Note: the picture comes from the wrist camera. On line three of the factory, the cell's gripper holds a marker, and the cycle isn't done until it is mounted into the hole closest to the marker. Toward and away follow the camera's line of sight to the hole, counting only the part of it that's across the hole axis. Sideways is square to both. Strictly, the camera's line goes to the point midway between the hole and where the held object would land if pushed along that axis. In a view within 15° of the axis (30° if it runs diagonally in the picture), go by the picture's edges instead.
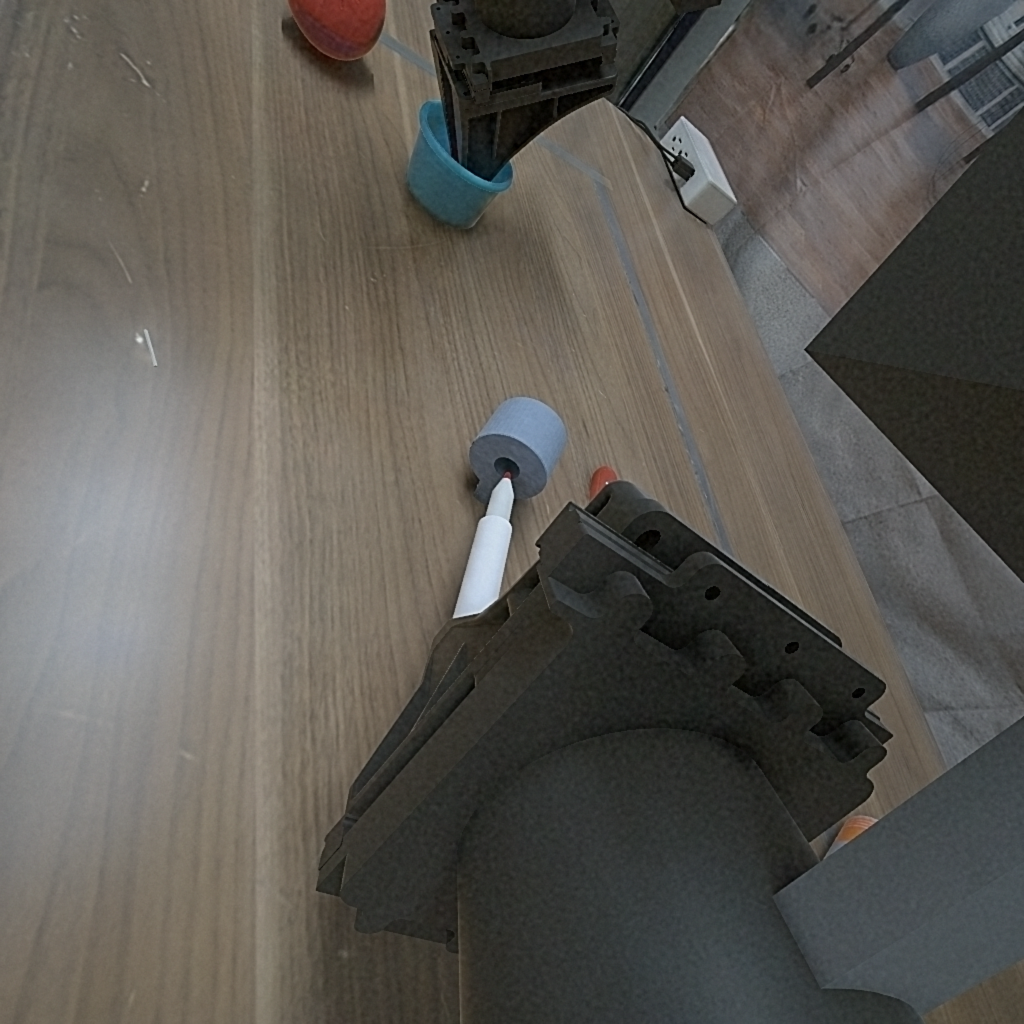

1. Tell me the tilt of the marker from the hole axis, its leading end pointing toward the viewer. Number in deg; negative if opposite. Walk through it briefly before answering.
If it were straight, the marker would be seen about 48° from end-on
It's seen about 42° from end-on
Its tail end leans 48 - 42 = 6° toward the viewer, so its leading end points away from the viewer
Final answer: -6

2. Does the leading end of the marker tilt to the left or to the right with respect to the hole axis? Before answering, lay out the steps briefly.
Leading end at (508, 472)
50 mm back along its center line: (490, 545)
If it were straight, that would be at (466, 542)
The difference has a component of 22.5 px to the right
At about 2.22 px/mm, that's 22.5 / 2.22 = 10.1 mm
Its tail end leans asin(10.1 / 50) = 12° that way, so its leading end points to the left
Final answer: Left

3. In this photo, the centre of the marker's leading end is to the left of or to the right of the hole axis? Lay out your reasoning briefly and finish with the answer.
Leading end at (508, 472), hole at (506, 468)
Gap along the axis ≈ 2.1 mm
Pushed straight in, it lands at (509, 469)
Its miss has a component of 3.3 px to the right
Scale that way ≈ 1.92 px/mm
Offset = 3.3 / 1.92 = 1.7 mm
Final answer: Right

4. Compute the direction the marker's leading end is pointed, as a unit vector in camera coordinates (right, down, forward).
[0.15, -0.71, 0.68]

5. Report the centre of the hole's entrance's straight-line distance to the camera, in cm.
25.3 cm
